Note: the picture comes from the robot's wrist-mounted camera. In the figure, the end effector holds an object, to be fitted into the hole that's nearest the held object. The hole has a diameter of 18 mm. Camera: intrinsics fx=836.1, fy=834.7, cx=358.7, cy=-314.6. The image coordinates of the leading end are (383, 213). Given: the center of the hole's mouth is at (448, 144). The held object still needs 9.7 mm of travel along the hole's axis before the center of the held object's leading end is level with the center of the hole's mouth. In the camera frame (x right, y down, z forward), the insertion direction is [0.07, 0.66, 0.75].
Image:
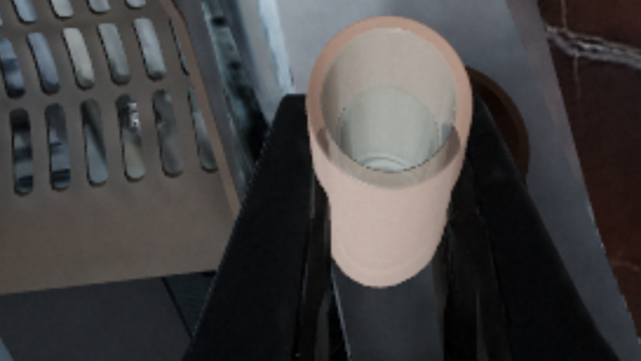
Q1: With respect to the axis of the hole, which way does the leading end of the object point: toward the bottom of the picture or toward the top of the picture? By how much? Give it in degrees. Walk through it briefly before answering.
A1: Leading end at (383, 213)
30 mm back along its center line: (388, 119)
If it were straight, that would be at (366, 151)
The difference has a component of 31.2 px toward the top of the picture
At about 12.32 px/mm, that's 31.2 / 12.32 = 2.5 mm
Its tail end leans asin(2.5 / 30) = 5° that way, so its leading end points toward the bottom of the picture
Answer: down, 5 degrees
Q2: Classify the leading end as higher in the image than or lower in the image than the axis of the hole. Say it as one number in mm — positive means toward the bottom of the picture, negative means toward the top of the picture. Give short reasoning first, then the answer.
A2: Leading end at (383, 213), hole at (448, 144)
Gap along the axis ≈ 9.7 mm
Pushed straight in, it lands at (387, 227)
Its miss has a component of 82.8 px toward the bottom of the picture
Scale that way ≈ 8.97 px/mm
Offset = 82.8 / 8.97 = 9.2 mm
Answer: 9.2
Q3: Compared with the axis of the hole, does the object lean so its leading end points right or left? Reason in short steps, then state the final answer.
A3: Leading end at (383, 213)
30 mm back along its center line: (388, 119)
If it were straight, that would be at (366, 151)
The difference has a component of 21.7 px right
At about 11.14 px/mm, that's 21.7 / 11.14 = 1.9 mm
Its tail end leans asin(1.9 / 30) = 4° that way, so its leading end points left
Answer: left
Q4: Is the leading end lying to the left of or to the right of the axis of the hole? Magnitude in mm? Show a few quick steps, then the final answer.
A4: Leading end at (383, 213), hole at (448, 144)
Gap along the axis ≈ 9.7 mm
Pushed straight in, it lands at (387, 227)
Its miss has a component of 65.3 px left
Scale that way ≈ 7.85 px/mm
Offset = 65.3 / 7.85 = 8.3 mm
Answer: left, 8.3 mm
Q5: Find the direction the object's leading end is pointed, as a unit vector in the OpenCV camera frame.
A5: [0.01, 0.72, 0.69]
